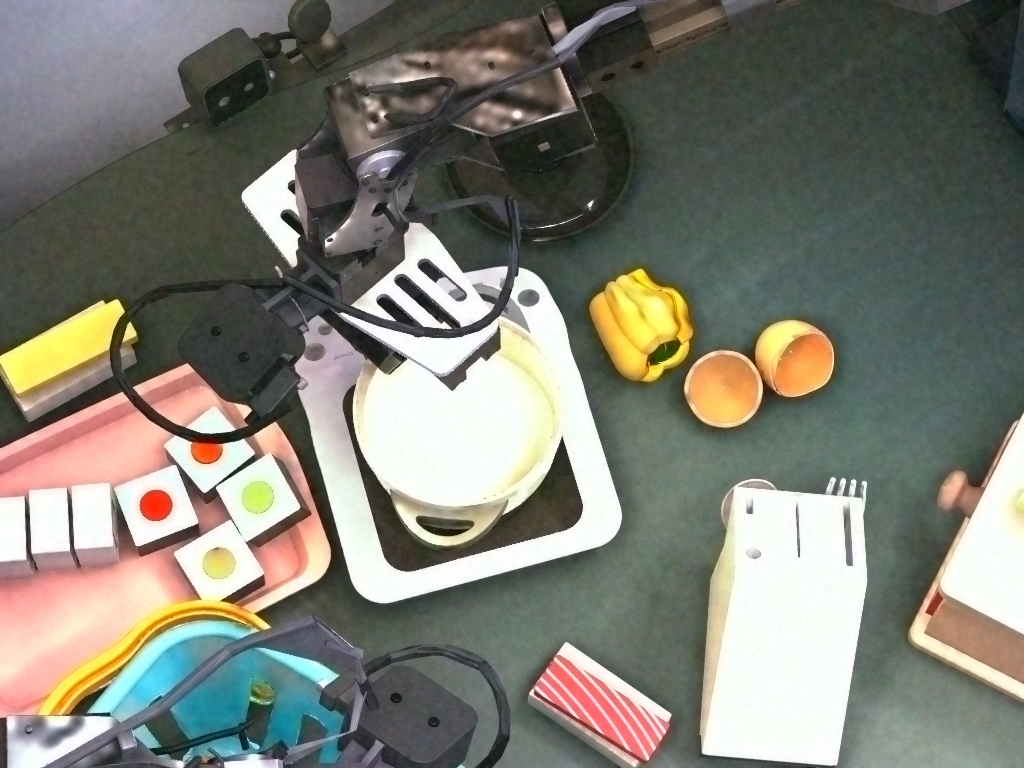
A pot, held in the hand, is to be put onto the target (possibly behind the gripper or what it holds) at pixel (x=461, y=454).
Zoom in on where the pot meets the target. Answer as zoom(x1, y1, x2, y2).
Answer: zoom(230, 220, 770, 760)
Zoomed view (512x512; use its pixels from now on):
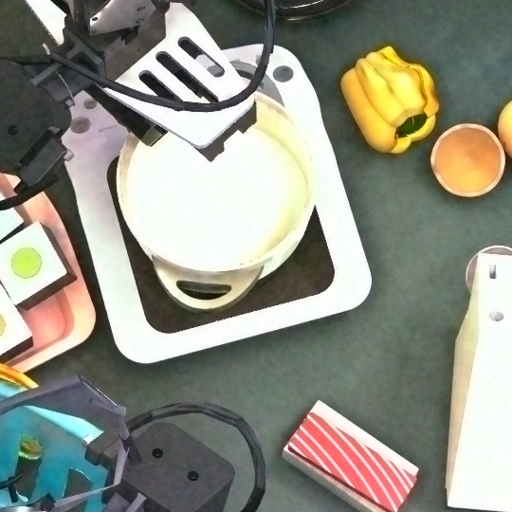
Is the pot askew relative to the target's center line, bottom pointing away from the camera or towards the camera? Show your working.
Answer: Bottom at (220, 211)
50 mm back along its center line: (217, 180)
If it were straight, that would be at (222, 183)
The difference has a component of 3.3 px away from the camera
At about 1.68 px/mm, that's 3.3 / 1.68 = 2.0 mm
Its top leans asin(2.0 / 50) = 2° that way, so its bottom points towards the camera
Final answer: Towards
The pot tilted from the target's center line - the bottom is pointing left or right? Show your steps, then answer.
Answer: Bottom at (220, 211)
50 mm back along its center line: (217, 180)
If it were straight, that would be at (222, 183)
The difference has a component of 5.1 px left
At about 1.77 px/mm, that's 5.1 / 1.77 = 2.9 mm
Its top leans asin(2.9 / 50) = 3° that way, so its bottom points right
Final answer: Right
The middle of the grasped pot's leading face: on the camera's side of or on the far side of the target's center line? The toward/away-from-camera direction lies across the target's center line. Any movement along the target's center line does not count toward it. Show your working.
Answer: Bottom at (220, 211), target at (219, 222)
Gap along the axis ≈ 15.6 mm
Pushed straight on, it lands at (220, 220)
Its miss has a component of 2.1 px away from the camera
Scale that way ≈ 1.62 px/mm
Offset = 2.1 / 1.62 = 1.3 mm
Final answer: Far side
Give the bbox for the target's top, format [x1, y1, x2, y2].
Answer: [59, 79, 382, 371]
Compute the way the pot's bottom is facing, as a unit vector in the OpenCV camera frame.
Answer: [0.02, 0.37, 0.93]
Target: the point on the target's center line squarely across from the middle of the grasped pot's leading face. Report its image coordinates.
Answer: (220, 213)
